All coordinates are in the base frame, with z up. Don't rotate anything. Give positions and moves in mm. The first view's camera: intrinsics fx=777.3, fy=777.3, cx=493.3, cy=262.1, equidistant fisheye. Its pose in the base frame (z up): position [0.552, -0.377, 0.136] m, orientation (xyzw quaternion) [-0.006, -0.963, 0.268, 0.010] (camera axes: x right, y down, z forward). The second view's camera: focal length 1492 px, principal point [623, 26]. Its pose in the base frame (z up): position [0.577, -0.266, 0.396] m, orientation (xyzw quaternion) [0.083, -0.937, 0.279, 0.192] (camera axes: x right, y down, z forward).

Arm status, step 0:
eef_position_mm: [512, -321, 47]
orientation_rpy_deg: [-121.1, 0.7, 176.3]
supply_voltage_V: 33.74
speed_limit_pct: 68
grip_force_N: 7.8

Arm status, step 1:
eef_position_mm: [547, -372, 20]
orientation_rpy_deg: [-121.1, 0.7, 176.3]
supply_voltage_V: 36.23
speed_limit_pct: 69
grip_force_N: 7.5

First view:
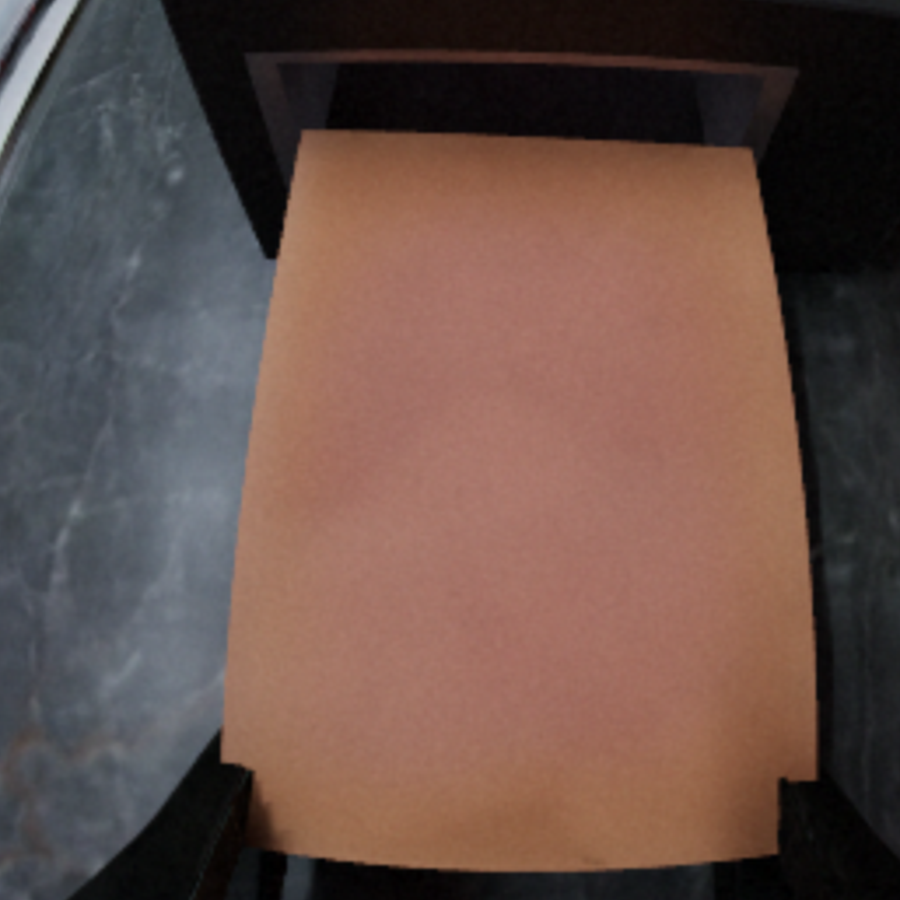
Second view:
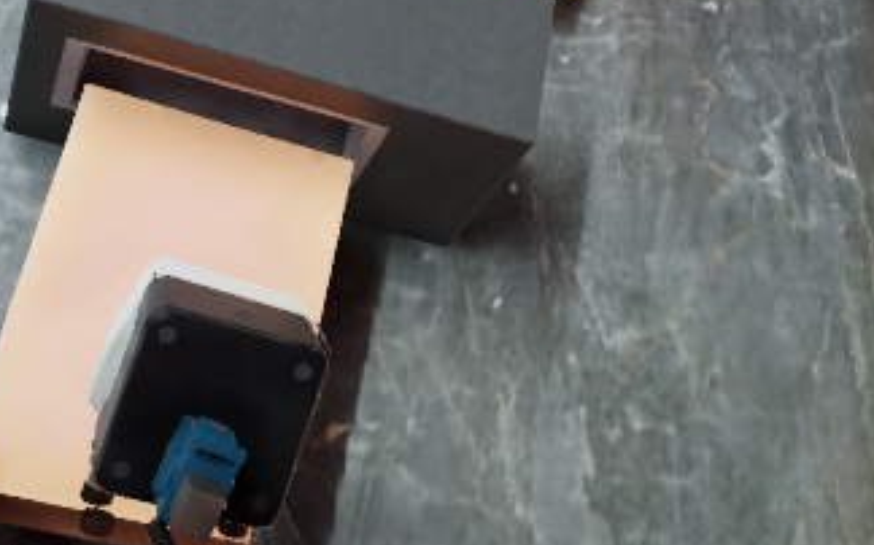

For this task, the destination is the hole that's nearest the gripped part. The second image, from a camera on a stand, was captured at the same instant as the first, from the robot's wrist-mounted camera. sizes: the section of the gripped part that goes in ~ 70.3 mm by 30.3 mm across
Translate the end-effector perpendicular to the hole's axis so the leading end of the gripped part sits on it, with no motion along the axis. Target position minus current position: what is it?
[1, 0, 10]
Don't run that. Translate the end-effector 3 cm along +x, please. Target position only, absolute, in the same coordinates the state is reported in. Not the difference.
[577, -372, 20]
